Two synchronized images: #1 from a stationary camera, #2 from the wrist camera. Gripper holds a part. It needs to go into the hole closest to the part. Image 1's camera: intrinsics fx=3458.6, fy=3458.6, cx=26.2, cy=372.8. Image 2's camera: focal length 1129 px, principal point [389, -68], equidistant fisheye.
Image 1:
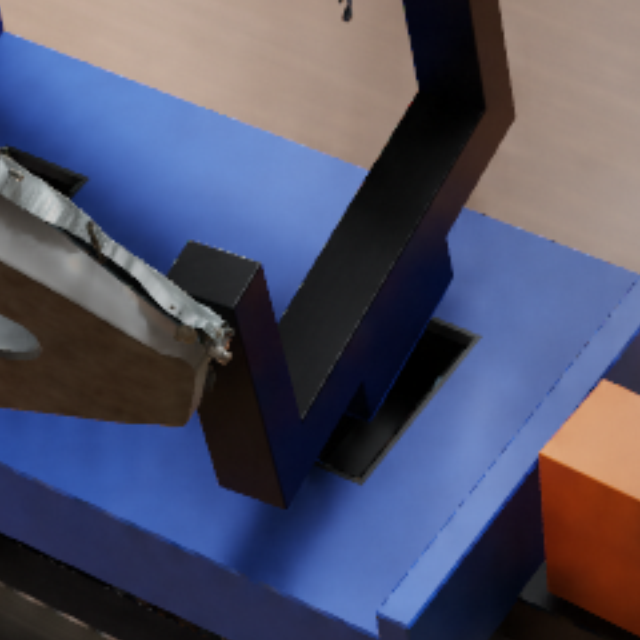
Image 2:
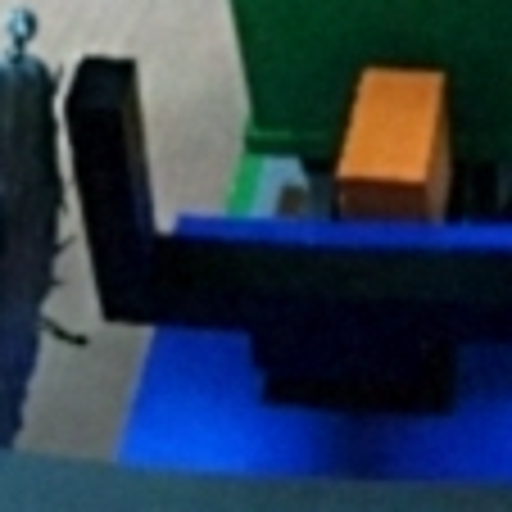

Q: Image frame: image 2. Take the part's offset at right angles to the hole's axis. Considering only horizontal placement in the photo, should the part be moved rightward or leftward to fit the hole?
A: It should be moved rightward.
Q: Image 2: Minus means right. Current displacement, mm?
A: 2.6 mm
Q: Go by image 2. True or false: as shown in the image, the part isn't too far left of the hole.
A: False
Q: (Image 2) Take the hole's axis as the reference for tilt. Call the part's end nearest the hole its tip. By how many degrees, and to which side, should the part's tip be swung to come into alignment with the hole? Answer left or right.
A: 7.3 degrees, right
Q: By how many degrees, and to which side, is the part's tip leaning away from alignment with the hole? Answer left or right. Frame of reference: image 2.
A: 7.3 degrees, left
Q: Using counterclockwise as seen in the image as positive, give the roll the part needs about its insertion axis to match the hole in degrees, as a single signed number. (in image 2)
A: -5.4
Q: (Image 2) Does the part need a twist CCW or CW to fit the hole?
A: It needs a 5.4° twist CW.
